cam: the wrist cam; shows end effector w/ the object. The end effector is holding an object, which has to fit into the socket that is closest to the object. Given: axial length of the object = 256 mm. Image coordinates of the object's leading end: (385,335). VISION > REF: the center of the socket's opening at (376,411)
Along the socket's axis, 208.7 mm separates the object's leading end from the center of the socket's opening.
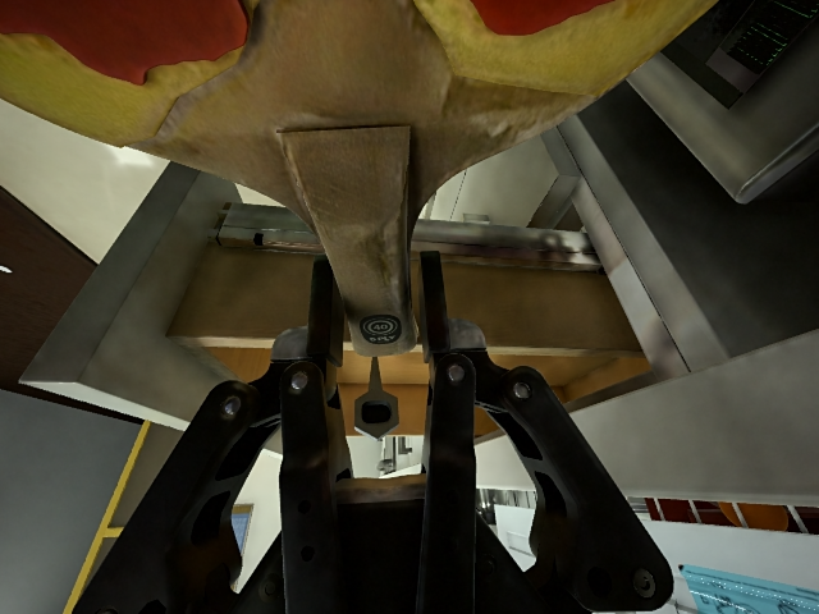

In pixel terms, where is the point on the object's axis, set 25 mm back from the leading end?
(382,309)
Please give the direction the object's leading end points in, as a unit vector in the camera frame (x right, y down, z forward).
[-0.01, 0.52, 0.86]
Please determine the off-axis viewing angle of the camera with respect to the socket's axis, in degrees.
11
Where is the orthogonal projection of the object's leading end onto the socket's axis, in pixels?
(381,327)
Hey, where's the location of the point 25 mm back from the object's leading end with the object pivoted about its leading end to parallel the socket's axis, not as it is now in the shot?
(387,310)
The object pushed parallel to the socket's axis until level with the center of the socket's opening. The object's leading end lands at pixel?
(378,415)
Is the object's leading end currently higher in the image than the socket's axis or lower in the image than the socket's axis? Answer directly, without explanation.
lower
